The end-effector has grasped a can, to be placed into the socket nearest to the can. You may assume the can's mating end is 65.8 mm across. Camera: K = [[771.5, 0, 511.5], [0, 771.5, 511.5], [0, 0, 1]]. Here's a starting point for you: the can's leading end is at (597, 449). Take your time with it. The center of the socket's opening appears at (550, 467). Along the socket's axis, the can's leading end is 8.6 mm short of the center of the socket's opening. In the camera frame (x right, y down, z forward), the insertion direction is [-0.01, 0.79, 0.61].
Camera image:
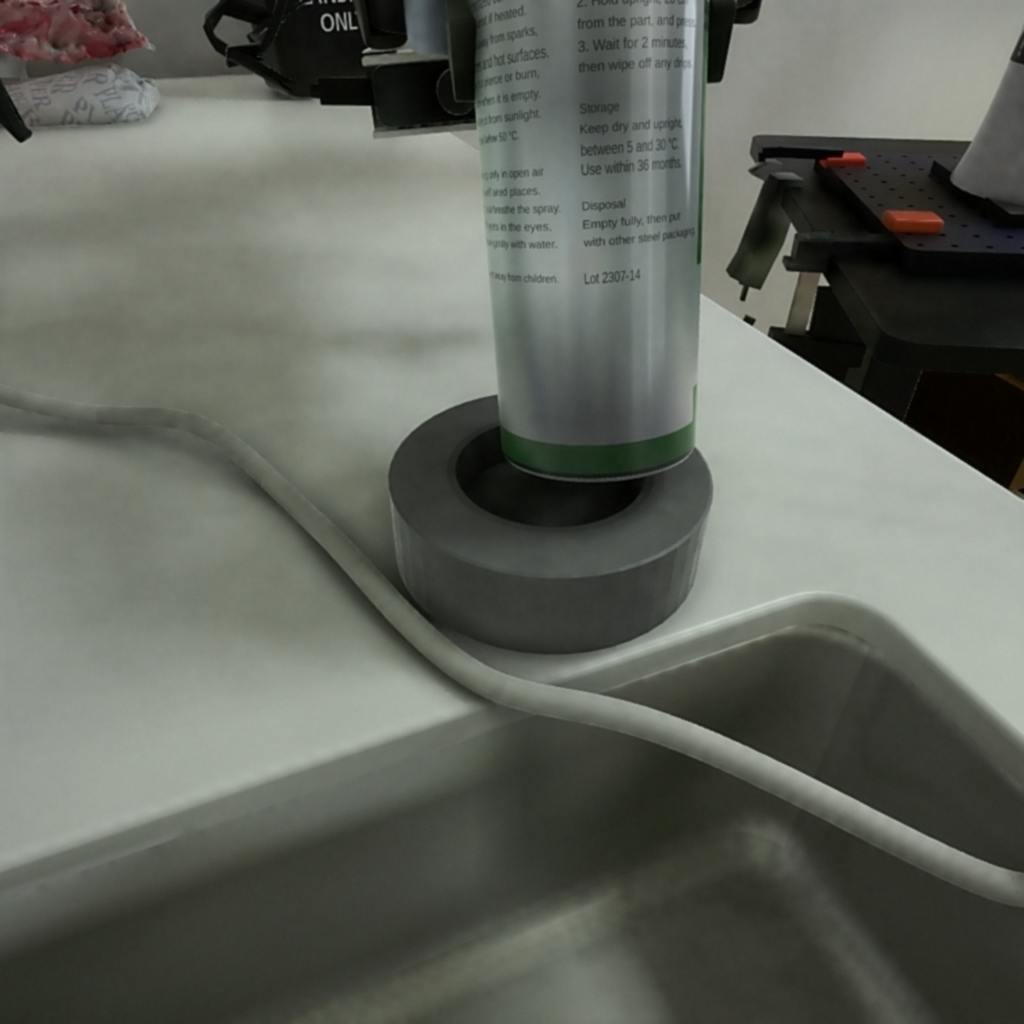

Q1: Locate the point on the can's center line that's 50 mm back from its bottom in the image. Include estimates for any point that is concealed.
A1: (594, 301)
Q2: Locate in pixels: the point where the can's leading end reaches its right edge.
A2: (692, 446)
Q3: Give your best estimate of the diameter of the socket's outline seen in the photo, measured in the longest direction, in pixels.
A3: 189 px
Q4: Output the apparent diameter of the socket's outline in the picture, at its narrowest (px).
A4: 108 px
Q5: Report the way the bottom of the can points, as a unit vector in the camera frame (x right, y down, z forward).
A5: [0.07, 0.91, 0.41]
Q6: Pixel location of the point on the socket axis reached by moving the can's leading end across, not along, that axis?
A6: (551, 447)
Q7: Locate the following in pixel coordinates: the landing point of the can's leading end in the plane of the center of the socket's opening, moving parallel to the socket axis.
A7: (595, 470)
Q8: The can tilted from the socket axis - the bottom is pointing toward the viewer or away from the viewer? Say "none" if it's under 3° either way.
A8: Toward
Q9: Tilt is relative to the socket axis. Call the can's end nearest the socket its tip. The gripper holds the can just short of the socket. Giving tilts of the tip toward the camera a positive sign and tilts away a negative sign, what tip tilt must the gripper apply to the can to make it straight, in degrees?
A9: -13°
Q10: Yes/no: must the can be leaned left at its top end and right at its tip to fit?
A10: no
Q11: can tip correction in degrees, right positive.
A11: -6
